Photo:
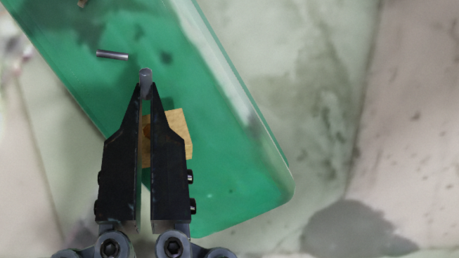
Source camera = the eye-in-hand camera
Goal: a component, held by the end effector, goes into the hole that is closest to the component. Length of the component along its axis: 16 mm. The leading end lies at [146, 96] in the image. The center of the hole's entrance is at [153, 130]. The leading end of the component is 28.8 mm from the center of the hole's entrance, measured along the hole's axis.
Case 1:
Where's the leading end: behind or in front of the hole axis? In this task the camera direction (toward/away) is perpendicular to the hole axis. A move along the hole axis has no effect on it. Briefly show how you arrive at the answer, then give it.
Leading end at [146, 96], hole at [153, 130]
Gap along the axis ≈ 28.8 mm
Pushed straight in, it lands at [152, 126]
Its miss has a component of 4.3 px away from the viewer
Scale that way ≈ 1.6 px/mm
Offset = 4.3 / 1.6 = 2.7 mm
Answer: behind
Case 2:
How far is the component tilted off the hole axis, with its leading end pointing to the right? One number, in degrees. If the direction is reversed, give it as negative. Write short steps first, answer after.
Leading end at [146, 96]
10 mm back along its center line: [145, 80]
If it were straight, that would be at [144, 82]
The difference has a component of 2.1 px to the right
At about 2.29 px/mm, that's 2.1 / 2.29 = 0.9 mm
Its rear end leans asin(0.9 / 10) = 5° that way, so its leading end points to the left
Answer: -5
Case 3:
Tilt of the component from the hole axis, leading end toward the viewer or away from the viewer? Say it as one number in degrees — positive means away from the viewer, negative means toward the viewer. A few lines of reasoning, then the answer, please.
Leading end at [146, 96]
10 mm back along its center line: [145, 80]
If it were straight, that would be at [144, 82]
The difference has a component of 1.6 px away from the viewer
At about 1.76 px/mm, that's 1.6 / 1.76 = 0.9 mm
Its rear end leans asin(0.9 / 10) = 5° that way, so its leading end points toward the viewer
Answer: -5
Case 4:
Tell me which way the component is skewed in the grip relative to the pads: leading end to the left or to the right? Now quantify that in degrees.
left, 1°
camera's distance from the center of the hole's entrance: 14.7 cm
